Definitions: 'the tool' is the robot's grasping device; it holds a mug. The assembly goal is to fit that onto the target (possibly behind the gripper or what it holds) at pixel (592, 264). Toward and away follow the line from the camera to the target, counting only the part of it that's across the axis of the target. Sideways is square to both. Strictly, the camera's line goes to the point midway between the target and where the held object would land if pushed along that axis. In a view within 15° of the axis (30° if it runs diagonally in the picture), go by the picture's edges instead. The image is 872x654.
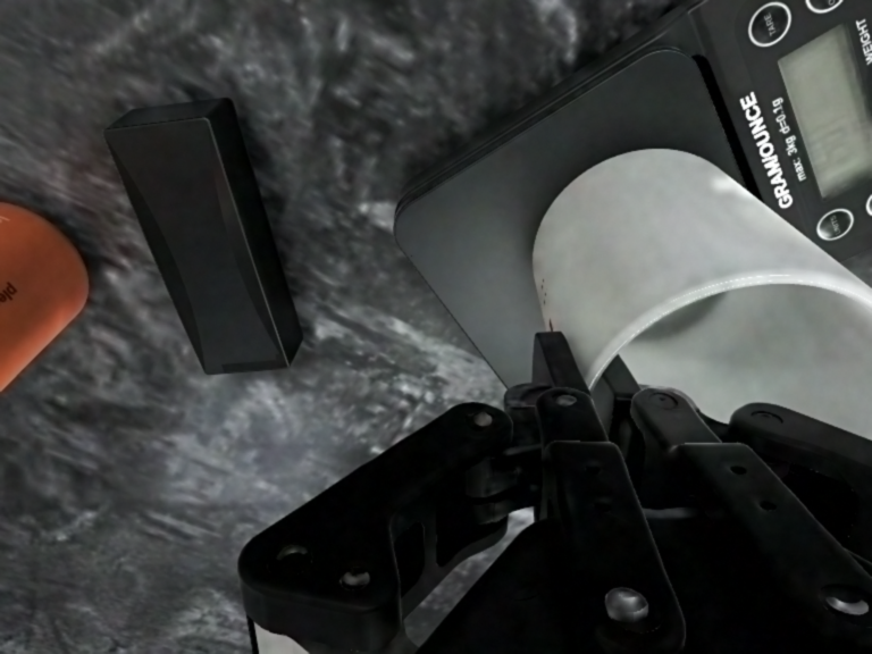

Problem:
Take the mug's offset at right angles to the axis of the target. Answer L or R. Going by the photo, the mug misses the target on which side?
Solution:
R
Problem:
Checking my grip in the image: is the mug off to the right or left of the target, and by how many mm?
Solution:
Right, 17.4 mm
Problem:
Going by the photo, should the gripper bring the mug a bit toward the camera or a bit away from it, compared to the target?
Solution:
A bit away from the camera, 5.8 mm.
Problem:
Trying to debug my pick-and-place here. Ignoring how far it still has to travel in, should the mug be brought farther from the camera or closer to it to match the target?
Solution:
Farther
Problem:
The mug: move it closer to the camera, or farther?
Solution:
Farther
